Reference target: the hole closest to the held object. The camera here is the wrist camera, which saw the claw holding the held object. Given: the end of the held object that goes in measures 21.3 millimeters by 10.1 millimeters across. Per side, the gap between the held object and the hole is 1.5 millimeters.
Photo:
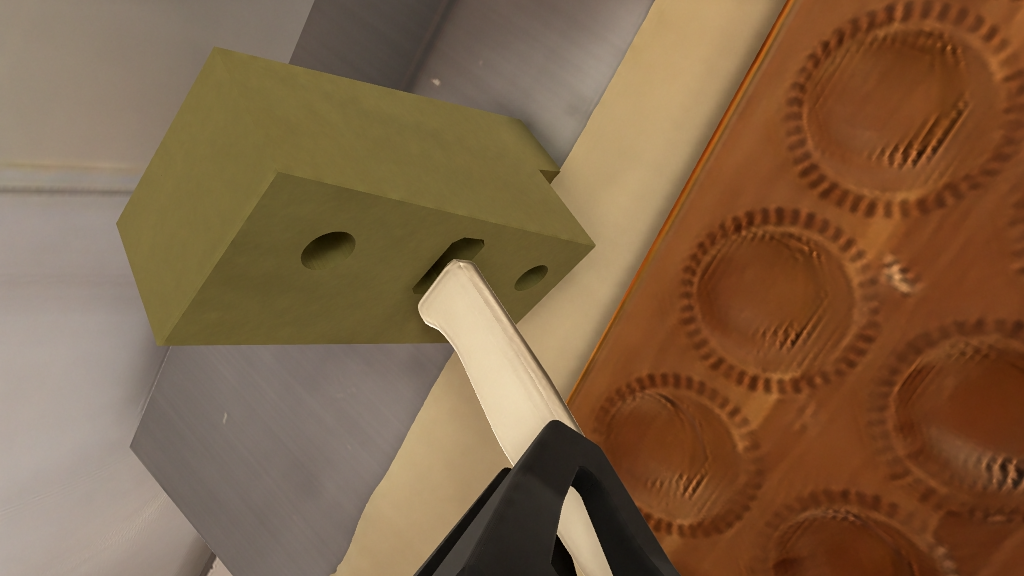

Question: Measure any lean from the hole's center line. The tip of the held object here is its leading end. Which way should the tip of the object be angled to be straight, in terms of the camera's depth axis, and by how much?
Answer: Toward the camera, 6°

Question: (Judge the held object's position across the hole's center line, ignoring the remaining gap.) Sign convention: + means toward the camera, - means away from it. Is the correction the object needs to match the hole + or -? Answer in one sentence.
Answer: The correction is +.

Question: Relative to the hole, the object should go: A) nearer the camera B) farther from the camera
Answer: A

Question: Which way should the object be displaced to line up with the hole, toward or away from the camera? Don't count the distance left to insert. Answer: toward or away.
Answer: toward

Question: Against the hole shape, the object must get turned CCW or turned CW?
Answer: CW

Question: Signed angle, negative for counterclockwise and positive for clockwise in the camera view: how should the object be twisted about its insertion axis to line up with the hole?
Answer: 3°

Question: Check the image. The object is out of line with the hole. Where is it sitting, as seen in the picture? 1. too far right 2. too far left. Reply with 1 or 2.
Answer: 2

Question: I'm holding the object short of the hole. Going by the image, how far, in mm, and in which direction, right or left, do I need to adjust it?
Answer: 3.4 mm, right

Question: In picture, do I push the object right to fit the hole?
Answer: Yes
